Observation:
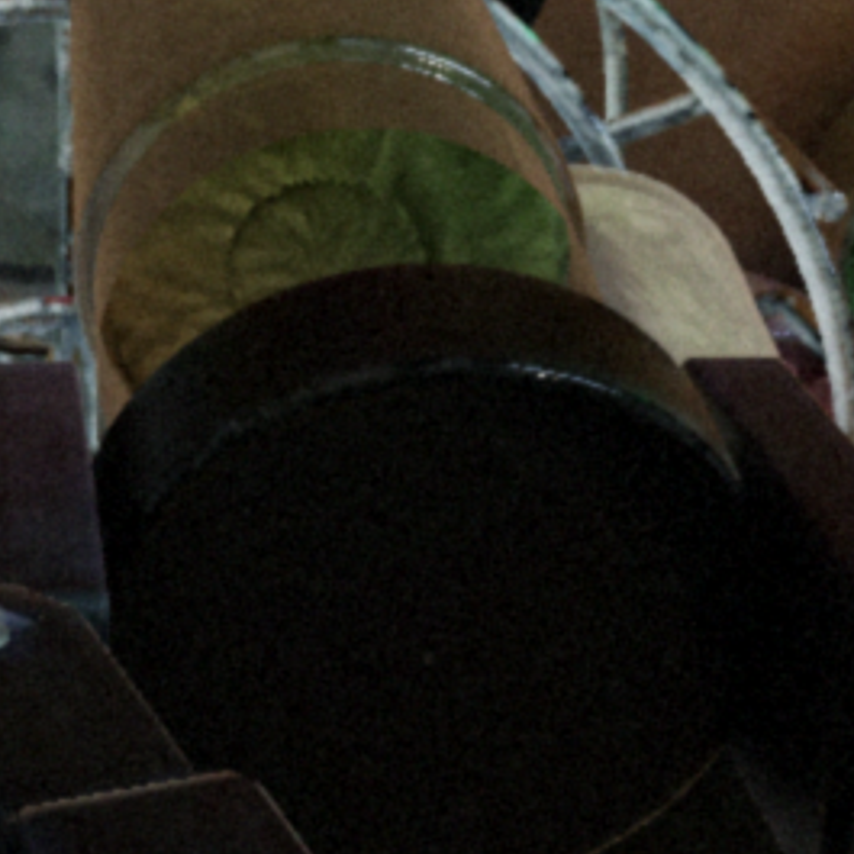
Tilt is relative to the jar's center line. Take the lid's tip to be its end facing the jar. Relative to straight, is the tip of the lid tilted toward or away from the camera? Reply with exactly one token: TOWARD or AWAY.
TOWARD
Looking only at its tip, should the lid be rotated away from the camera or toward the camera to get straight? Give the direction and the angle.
Away from the camera, 5°
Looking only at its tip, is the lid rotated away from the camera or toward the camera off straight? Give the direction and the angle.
Toward the camera, 5°
